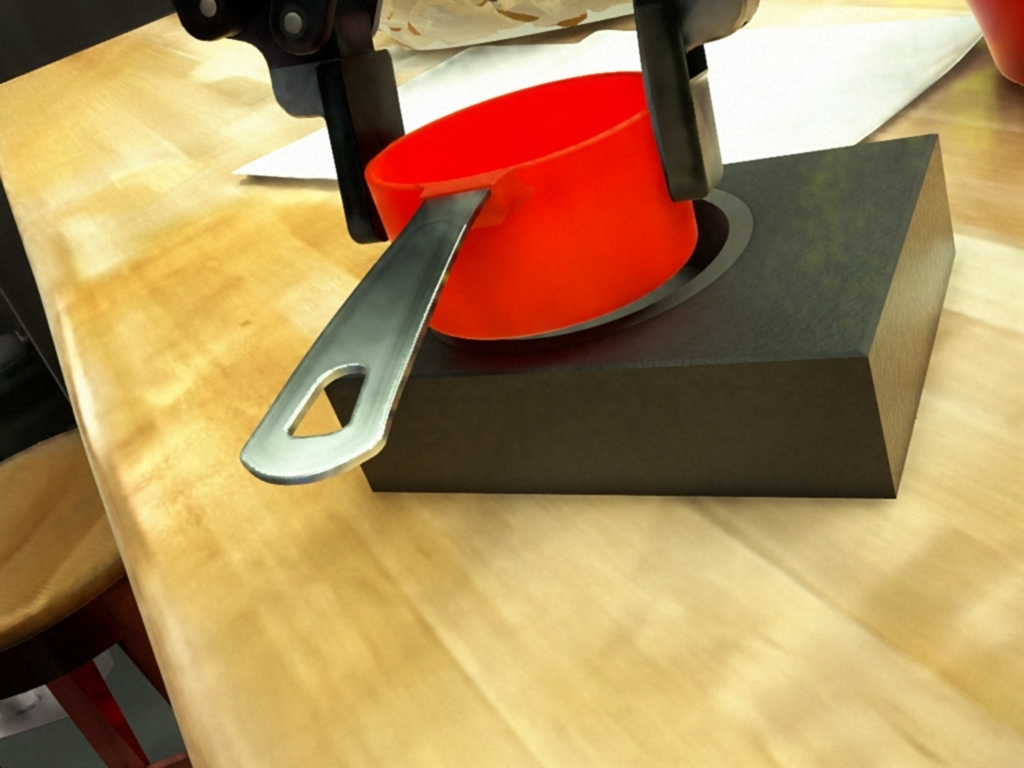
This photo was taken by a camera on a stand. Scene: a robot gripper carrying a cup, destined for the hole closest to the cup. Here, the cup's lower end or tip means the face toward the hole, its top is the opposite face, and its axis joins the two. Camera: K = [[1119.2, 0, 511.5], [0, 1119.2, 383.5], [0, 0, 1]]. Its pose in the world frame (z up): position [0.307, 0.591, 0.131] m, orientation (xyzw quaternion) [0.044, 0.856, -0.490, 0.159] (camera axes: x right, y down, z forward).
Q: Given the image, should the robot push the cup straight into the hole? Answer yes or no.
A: No. Tilt the cup's top 2° left and 3° to the near side, pivoting on its lower end. Move the cup 6 mm right and 16 mm to the far side. Then push it straight in.
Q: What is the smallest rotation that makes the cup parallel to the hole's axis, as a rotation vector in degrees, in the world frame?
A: [-3, 2, 0]
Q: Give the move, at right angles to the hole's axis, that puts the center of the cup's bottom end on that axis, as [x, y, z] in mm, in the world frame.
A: [-3.7, -17.0, 0.0]
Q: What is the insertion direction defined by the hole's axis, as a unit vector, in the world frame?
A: [0.00, 0.00, -1.00]
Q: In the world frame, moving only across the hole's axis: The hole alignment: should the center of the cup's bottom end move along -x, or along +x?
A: -x
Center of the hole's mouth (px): [584, 261]
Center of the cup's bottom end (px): [557, 275]
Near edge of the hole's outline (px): [606, 322]
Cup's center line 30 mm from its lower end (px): [517, 138]
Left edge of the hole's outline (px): [446, 307]
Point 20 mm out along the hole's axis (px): [557, 179]
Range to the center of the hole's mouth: 25.3 cm
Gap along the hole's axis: 6 mm
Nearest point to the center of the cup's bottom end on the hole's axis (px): [576, 237]
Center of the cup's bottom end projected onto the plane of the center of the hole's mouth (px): [565, 299]
